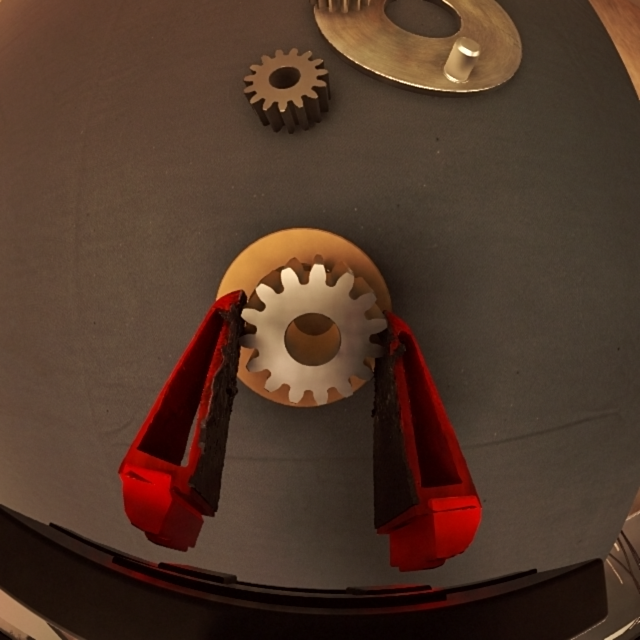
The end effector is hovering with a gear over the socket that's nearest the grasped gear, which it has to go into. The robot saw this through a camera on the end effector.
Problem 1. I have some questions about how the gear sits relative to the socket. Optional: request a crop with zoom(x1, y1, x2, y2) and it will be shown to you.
zoom(200, 170, 480, 450)
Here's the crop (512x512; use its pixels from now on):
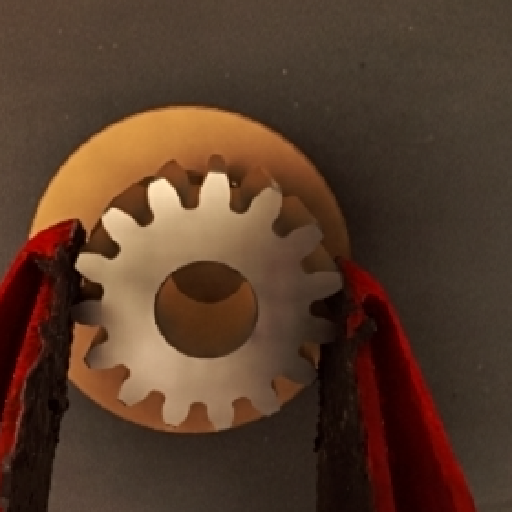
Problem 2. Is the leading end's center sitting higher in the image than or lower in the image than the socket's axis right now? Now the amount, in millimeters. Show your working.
Leading end at x=208, y=265, socket at x=182, y=274
Gap along the axis ≈ 9.8 mm
Pushed straight in, it lands at x=213, y=261
Its miss has a component of 13.4 px up in the image
Scale that way ≈ 4.78 px/mm
Offset = 13.4 / 4.78 = 2.8 mm
Answer: 2.8 mm higher
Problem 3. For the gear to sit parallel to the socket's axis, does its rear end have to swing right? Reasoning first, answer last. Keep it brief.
Leading end at x=208, y=265
20 mm back along its center line: x=206, y=299
If it were straight, that would be at x=196, y=276
The difference has a component of 10.2 px right
At about 6.31 px/mm, that's 10.2 / 6.31 = 1.6 mm
Its rear end leans asin(1.6 / 20) = 5° that way, so its leading end points left
Answer: No
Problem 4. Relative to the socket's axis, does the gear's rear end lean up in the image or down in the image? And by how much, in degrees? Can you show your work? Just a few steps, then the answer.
Leading end at x=208, y=265
20 mm back along its center line: x=206, y=299
If it were straight, that would be at x=196, y=276
The difference has a component of 23.8 px down in the image
At about 6.3 px/mm, that's 23.8 / 6.3 = 3.8 mm
Its rear end leans asin(3.8 / 20) = 11° that way, so its leading end points up in the image
Answer: 11 degrees down
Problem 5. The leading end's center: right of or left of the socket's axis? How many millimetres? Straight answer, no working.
6.3 mm right
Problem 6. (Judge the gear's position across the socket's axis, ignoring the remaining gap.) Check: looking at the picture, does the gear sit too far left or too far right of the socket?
Too far right
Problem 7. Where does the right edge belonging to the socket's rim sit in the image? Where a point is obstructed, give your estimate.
x=287, y=275
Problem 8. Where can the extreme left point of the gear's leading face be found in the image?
x=99, y=266
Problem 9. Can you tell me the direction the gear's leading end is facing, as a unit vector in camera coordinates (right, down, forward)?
[0.00, -0.29, 0.96]
